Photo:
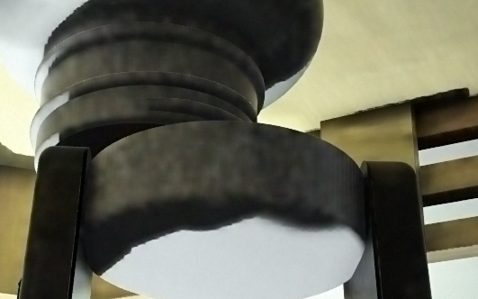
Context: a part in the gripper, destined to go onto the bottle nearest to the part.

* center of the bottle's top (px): (144, 174)
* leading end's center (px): (221, 190)
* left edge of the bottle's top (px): (33, 171)
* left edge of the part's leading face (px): (83, 185)
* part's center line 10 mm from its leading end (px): (220, 253)
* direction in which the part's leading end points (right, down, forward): [0.06, -0.90, 0.42]
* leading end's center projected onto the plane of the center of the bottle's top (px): (222, 150)

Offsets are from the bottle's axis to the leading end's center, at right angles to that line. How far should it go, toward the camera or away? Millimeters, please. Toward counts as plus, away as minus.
-8.5 mm

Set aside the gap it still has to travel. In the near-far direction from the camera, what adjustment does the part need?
Move it farther from the camera.
